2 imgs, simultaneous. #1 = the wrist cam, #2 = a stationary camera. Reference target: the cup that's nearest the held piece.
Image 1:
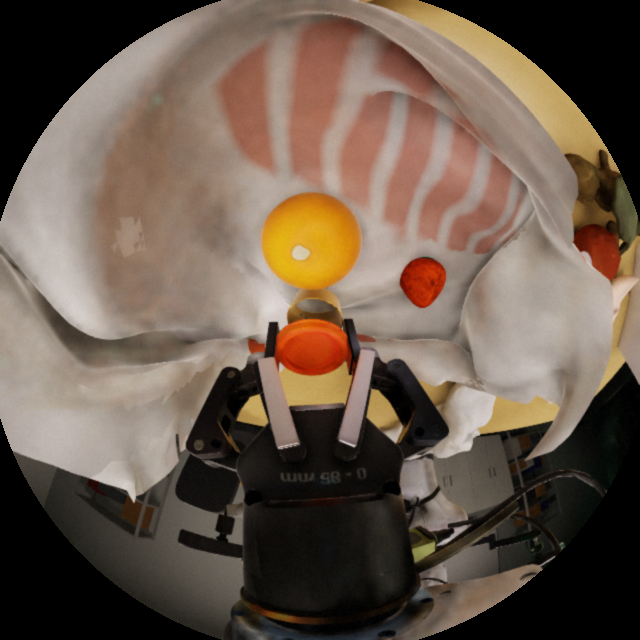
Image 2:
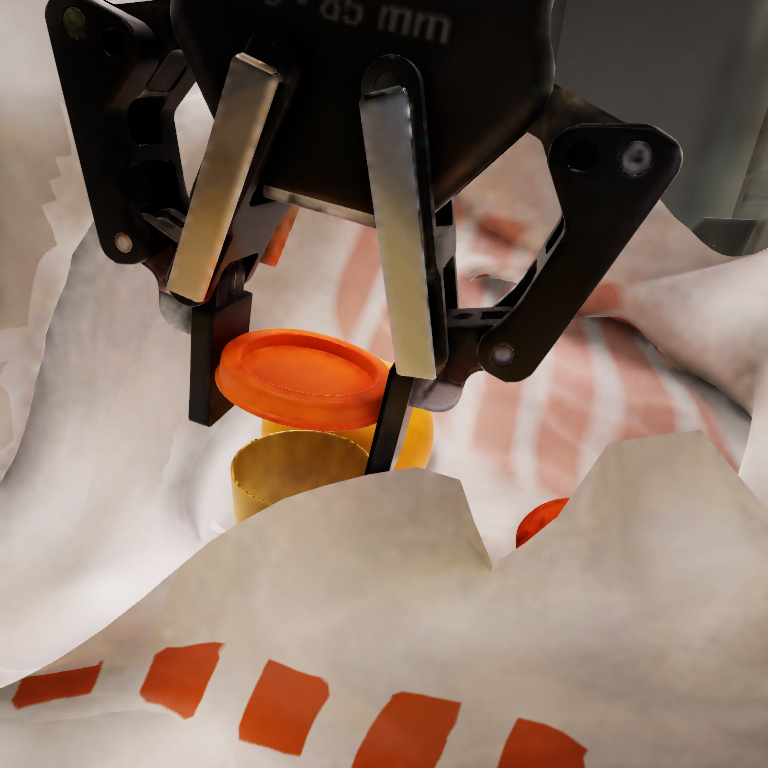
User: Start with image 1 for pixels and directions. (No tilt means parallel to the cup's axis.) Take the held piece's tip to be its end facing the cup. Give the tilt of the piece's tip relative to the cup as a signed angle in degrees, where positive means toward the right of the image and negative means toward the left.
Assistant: -7°
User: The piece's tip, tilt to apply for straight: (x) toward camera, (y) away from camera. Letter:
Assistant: x
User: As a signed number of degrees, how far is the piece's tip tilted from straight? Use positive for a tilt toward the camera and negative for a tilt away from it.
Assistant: -2°
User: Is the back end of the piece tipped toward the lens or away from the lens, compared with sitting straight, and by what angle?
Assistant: Toward the lens, 2°
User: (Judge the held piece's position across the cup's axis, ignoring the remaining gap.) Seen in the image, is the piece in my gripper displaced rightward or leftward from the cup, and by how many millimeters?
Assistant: Rightward, 0.8 mm
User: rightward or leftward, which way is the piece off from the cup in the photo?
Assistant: rightward
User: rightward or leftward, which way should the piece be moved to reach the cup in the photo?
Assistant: leftward
